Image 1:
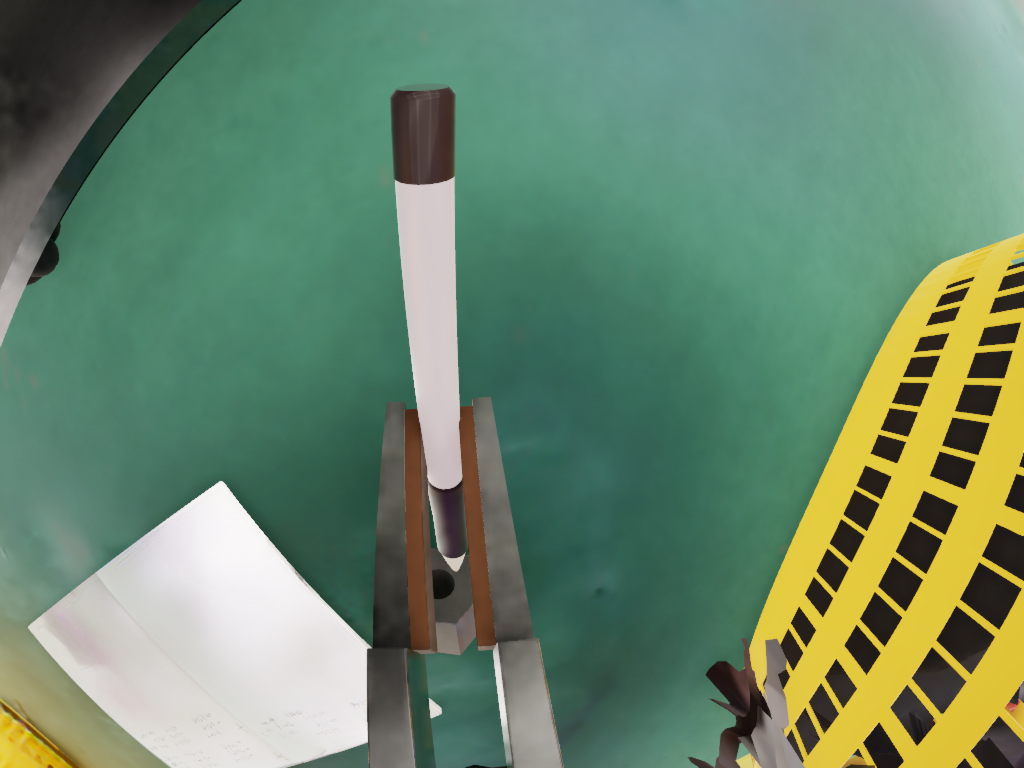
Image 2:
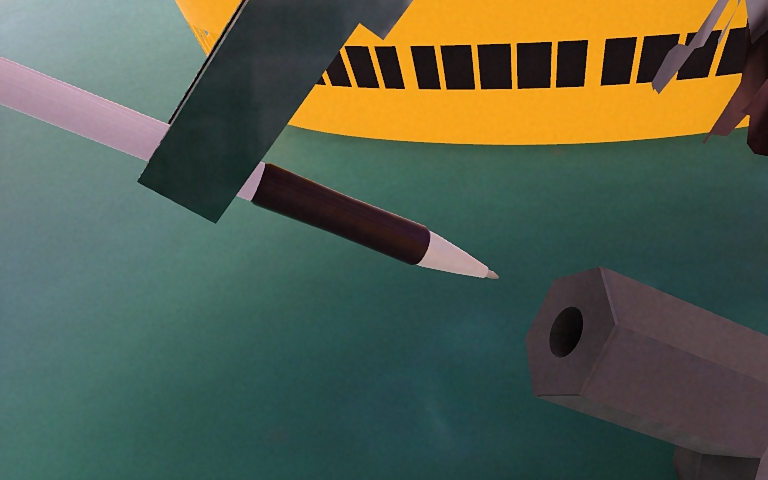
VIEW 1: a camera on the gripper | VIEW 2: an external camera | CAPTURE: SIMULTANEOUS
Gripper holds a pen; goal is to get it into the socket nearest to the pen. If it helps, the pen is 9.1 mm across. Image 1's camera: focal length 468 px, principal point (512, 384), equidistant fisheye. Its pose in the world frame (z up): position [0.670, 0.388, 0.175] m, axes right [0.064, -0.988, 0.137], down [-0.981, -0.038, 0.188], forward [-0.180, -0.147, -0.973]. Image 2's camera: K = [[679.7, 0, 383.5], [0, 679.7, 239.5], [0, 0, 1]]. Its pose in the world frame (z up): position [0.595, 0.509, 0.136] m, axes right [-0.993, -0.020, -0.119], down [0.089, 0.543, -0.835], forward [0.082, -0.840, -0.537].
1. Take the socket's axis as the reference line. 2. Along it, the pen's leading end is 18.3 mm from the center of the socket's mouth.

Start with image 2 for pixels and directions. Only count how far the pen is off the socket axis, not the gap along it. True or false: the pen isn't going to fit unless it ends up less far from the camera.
True
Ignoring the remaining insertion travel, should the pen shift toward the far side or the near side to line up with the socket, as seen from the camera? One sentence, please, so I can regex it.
It should shift toward the near side.
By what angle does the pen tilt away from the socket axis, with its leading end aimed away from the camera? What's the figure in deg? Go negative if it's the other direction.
1
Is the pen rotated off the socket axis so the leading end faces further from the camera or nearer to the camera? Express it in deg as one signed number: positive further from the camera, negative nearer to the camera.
1
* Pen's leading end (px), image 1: (456, 571)
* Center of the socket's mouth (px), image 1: (438, 584)
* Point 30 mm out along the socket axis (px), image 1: (431, 549)
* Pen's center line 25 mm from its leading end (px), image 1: (452, 538)
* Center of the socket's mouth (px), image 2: (565, 331)
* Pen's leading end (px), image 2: (498, 277)
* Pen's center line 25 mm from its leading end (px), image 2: (401, 239)
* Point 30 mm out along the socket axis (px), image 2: (451, 288)
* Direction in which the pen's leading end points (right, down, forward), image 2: [0.89, 0.35, 0.29]
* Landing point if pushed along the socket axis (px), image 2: (563, 303)
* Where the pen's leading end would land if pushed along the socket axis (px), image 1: (458, 590)
